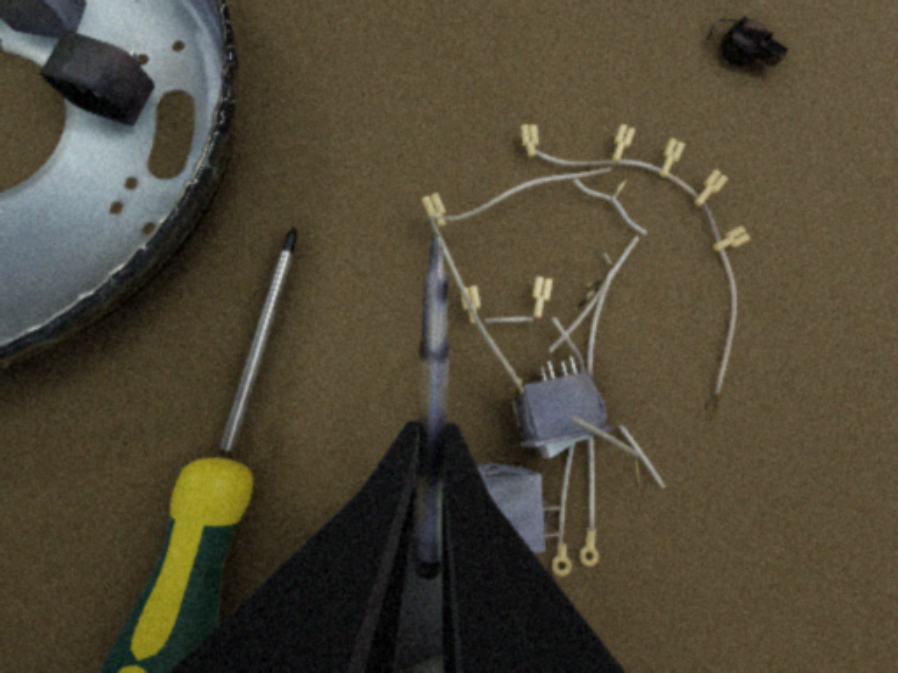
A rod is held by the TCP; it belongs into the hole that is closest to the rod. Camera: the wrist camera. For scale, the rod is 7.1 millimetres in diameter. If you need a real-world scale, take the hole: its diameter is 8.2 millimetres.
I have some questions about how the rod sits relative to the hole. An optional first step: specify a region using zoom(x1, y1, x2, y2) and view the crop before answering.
zoom(340, 440, 520, 620)
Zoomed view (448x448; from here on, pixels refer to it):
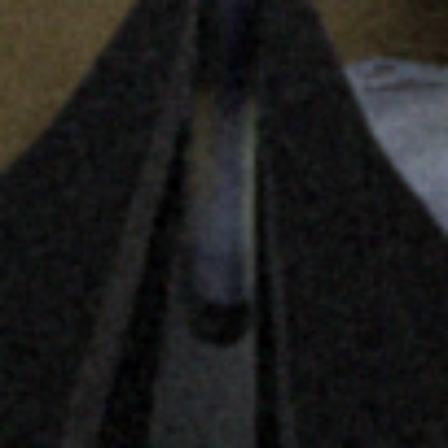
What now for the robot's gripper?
Swing the rod's back end 5.8° right, pivoting on its leading end. Shift the rod 2.7 mm toward the camera. Then slide it straight in.
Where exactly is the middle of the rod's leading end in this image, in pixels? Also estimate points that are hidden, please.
(224, 282)
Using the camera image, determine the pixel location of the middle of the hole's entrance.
(218, 313)
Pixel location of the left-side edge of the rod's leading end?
(194, 278)
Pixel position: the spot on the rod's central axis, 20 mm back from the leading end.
(226, 158)
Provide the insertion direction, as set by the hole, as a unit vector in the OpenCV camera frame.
[-0.14, 0.91, 0.39]
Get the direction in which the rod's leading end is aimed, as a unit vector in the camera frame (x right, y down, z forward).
[-0.03, 0.91, 0.41]
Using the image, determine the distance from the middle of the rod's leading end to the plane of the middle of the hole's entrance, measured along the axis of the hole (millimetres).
2.0
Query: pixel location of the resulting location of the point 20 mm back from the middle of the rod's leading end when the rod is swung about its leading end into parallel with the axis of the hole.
(245, 156)
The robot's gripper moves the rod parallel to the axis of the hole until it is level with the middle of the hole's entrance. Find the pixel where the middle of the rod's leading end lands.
(222, 294)
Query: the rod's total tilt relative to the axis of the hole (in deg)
6.1
